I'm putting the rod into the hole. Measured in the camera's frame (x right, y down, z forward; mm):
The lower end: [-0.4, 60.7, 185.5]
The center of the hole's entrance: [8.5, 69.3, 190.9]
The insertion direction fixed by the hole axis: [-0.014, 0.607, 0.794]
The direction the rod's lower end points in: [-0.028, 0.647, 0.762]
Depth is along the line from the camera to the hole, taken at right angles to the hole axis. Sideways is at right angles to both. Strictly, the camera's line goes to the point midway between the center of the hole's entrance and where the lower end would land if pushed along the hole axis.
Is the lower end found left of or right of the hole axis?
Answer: Left

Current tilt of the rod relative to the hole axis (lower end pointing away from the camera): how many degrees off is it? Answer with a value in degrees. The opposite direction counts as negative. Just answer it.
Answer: -3

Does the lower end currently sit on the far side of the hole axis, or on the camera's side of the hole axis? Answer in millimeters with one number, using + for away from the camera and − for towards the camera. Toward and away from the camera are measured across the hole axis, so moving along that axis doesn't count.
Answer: 3

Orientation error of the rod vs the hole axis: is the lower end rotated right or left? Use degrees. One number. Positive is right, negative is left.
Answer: 0
